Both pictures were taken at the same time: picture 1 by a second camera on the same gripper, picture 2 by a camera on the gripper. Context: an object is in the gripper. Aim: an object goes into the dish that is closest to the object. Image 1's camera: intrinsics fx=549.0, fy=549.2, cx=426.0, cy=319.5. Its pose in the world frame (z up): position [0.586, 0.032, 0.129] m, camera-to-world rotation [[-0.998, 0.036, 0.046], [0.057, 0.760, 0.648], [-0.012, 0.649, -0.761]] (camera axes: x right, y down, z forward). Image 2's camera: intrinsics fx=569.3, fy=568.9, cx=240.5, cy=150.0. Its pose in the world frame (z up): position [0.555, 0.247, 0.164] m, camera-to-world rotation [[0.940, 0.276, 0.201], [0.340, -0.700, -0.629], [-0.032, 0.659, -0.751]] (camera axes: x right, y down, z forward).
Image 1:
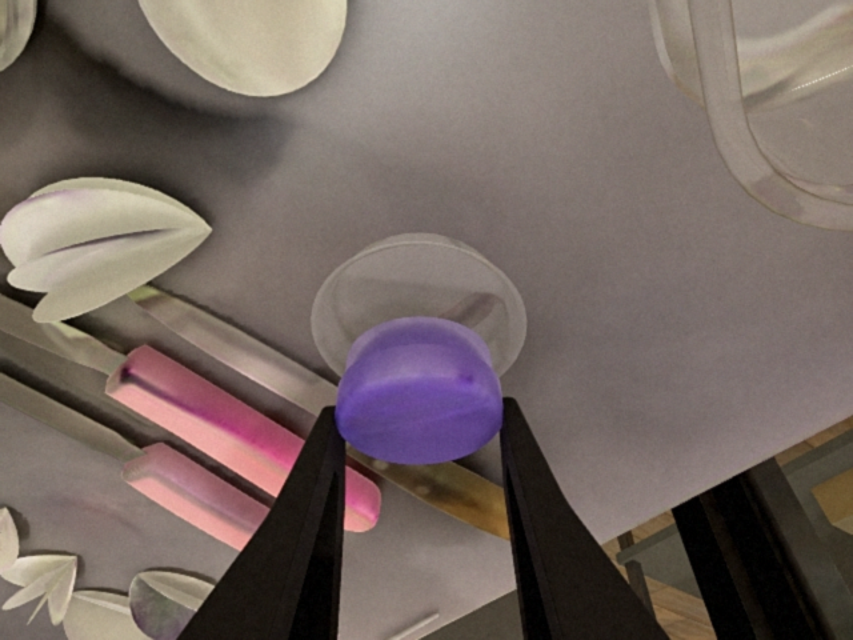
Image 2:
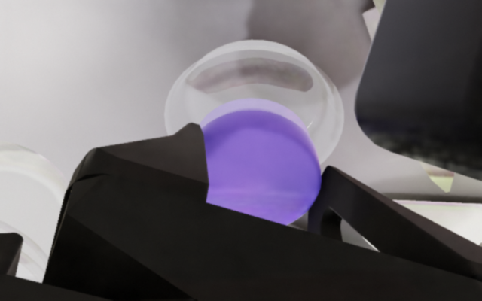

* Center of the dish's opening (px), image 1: (419, 331)
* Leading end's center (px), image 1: (419, 364)
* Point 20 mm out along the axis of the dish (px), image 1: (417, 384)
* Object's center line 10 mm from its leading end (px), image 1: (419, 396)
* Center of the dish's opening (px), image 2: (253, 122)
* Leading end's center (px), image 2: (251, 148)
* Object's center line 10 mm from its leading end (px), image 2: (251, 167)
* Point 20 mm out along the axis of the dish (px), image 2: (252, 163)
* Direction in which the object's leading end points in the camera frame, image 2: [0.01, -0.57, 0.82]
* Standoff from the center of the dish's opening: 13.2 mm
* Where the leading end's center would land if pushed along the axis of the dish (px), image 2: (252, 123)
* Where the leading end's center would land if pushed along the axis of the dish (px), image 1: (420, 331)
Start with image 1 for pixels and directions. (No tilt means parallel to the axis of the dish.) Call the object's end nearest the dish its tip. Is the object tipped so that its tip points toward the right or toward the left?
Its tip points toward the left.
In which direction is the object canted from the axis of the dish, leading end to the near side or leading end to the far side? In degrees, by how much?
7 deg to the near side
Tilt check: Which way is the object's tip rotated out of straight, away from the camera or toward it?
The tip is rotated 7° toward the camera.
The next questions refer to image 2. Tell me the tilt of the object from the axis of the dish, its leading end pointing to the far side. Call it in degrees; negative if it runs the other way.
7
